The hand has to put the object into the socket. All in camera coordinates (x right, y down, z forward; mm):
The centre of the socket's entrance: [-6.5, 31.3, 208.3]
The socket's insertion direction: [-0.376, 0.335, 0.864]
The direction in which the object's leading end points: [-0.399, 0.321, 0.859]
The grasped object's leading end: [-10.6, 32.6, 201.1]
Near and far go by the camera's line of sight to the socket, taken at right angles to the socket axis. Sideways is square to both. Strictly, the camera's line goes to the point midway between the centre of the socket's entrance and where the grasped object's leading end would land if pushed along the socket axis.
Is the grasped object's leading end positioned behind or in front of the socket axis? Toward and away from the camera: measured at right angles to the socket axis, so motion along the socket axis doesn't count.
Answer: In front
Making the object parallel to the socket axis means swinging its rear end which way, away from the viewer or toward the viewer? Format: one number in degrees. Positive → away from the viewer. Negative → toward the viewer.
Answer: -1
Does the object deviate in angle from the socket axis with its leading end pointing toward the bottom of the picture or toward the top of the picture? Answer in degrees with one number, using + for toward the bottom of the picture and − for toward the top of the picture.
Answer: -1
